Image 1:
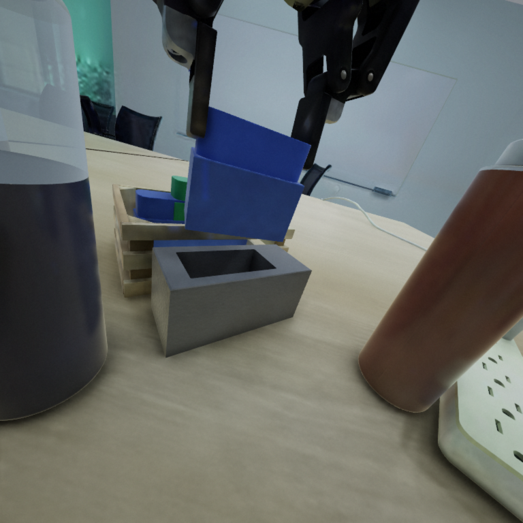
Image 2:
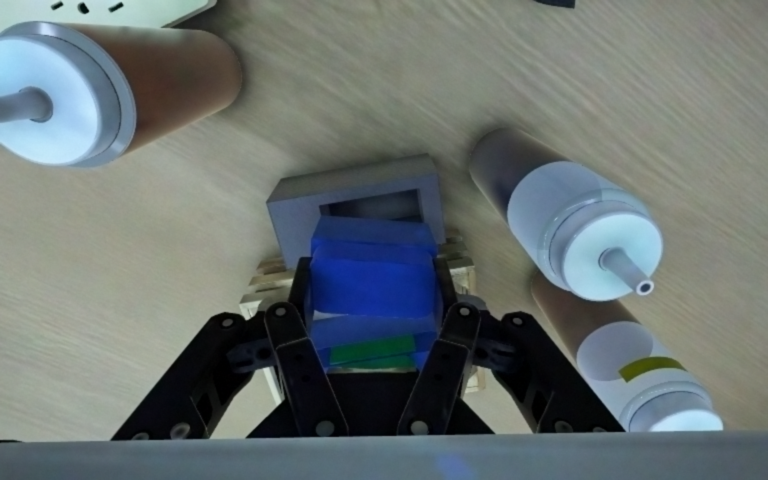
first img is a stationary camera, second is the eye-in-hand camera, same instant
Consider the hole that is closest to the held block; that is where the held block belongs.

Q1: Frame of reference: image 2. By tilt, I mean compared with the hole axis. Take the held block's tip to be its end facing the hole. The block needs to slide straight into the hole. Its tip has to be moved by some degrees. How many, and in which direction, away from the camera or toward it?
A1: 5.1 degrees, toward the camera.
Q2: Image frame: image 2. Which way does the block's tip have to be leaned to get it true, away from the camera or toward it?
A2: Toward
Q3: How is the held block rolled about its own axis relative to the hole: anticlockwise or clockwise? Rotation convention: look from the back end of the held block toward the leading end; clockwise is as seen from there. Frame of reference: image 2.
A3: Clockwise
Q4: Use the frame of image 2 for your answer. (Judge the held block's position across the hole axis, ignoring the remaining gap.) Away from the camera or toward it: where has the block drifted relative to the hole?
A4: Away from it
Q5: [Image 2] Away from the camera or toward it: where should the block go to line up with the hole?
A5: Toward it
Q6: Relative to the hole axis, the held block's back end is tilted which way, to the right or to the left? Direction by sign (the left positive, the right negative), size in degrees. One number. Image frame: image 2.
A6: 0.6
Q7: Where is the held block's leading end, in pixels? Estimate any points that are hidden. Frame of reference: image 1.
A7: [234, 225]
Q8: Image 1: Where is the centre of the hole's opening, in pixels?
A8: [229, 260]
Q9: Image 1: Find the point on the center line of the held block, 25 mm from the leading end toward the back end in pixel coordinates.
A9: [243, 188]
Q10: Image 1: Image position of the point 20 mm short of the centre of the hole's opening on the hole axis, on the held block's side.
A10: [234, 234]
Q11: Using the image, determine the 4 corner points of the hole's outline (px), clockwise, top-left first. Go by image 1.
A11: [175, 252], [254, 249], [277, 268], [190, 278]
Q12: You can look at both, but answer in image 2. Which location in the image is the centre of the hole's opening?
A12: [373, 220]
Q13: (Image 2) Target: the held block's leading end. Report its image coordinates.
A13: [373, 244]
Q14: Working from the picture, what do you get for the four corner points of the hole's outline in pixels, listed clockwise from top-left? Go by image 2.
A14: [318, 205], [419, 188], [426, 234], [329, 250]
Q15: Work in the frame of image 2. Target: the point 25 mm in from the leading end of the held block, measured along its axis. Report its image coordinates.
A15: [372, 261]
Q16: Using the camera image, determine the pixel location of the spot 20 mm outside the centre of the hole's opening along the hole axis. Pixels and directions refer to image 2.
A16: [373, 233]
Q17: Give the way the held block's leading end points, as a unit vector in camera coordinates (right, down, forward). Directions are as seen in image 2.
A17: [-0.02, -0.35, 0.94]
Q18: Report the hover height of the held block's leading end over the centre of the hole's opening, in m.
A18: 0.0243
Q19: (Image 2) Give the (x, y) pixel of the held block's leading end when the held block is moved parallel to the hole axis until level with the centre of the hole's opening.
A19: [372, 227]
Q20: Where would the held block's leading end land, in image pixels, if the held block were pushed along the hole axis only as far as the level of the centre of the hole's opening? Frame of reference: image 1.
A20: [227, 257]
